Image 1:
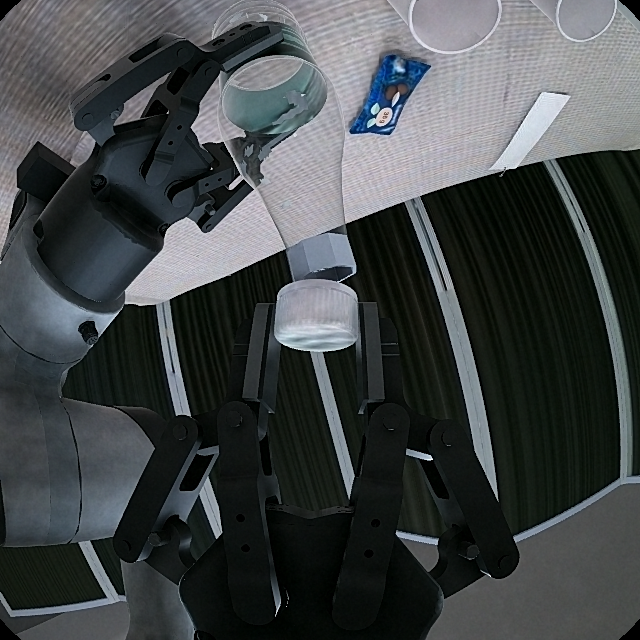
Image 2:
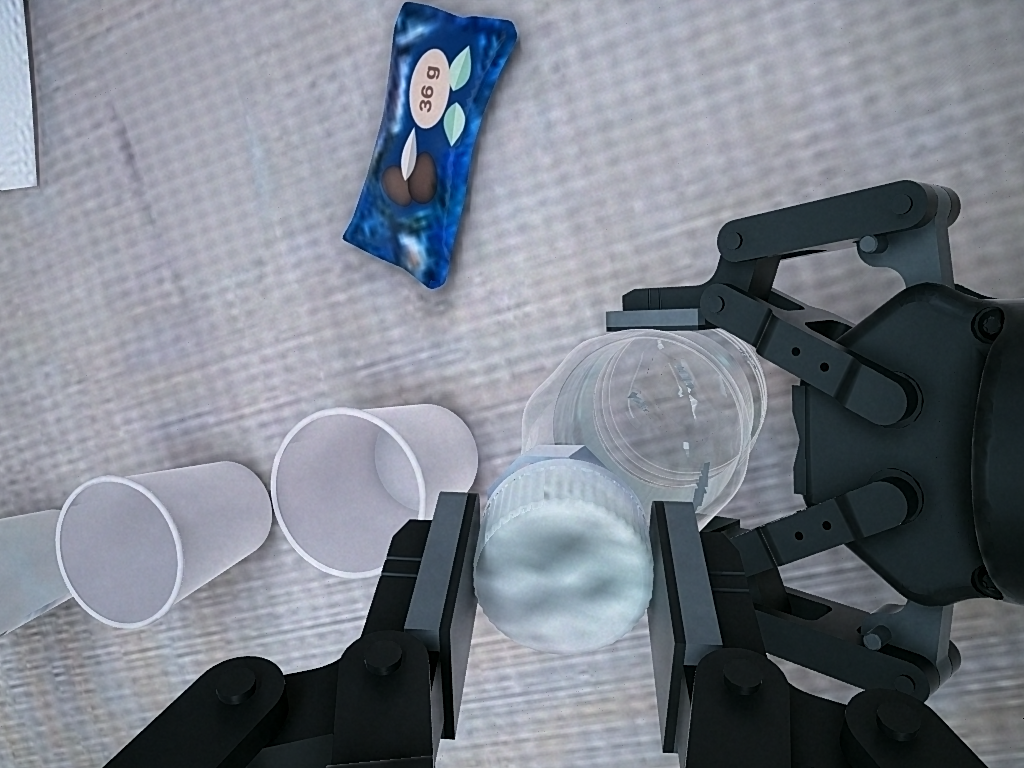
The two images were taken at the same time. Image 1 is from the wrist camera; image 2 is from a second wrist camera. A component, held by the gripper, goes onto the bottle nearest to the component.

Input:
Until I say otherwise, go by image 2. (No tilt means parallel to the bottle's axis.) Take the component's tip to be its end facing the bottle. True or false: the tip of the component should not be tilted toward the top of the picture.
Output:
True
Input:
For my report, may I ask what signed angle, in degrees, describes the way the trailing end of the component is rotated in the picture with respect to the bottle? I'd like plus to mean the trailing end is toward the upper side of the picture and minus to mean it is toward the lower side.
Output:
-15°
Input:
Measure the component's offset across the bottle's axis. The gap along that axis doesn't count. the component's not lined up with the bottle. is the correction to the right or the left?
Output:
to the left
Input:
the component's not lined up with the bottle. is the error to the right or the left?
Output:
to the right
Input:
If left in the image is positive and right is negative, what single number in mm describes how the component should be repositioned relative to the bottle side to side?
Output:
+5.8 mm
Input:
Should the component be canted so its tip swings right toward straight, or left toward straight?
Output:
Right
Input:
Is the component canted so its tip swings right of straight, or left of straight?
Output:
Left
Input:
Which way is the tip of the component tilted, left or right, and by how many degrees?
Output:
Left, 14 degrees
